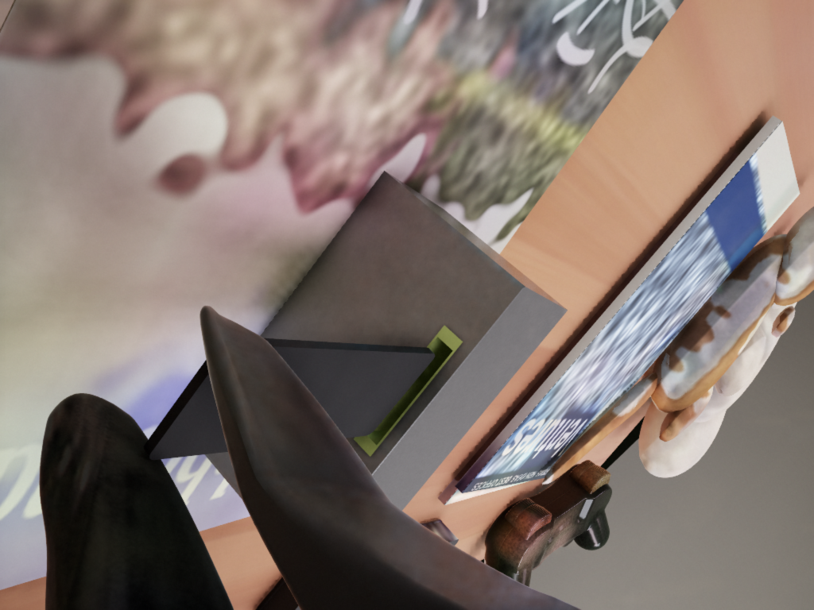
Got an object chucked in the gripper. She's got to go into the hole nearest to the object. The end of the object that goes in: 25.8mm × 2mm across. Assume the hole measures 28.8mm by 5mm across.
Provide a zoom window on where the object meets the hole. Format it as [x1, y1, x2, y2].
[110, 180, 540, 610]
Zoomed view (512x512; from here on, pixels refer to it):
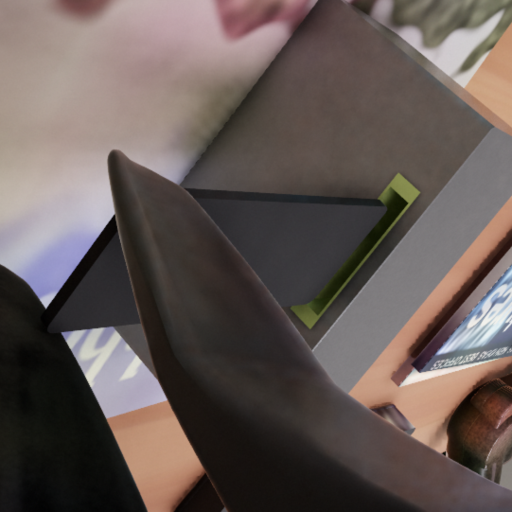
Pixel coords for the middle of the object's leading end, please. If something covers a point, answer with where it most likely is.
[347, 252]
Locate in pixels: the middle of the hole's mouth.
[353, 251]
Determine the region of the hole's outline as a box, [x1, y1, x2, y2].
[301, 186, 408, 315]
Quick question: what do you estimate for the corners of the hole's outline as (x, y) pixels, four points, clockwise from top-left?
[390, 186], [408, 203], [317, 315], [301, 298]
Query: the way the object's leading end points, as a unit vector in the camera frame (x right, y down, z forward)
[0.51, 0.07, 0.86]
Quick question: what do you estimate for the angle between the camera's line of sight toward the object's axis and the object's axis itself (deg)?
31
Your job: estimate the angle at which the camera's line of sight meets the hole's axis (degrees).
25
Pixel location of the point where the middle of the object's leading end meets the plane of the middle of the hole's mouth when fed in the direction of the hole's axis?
[353, 252]
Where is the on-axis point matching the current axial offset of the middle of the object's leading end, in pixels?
[348, 251]
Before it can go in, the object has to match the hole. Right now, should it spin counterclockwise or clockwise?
counterclockwise
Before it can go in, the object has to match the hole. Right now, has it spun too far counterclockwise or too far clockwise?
clockwise
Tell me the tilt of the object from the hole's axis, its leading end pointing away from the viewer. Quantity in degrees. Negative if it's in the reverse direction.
-6
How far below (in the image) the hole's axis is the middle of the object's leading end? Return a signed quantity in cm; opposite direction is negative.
0.0
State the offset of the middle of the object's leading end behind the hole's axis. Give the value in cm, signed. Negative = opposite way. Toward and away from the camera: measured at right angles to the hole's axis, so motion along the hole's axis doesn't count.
0.0
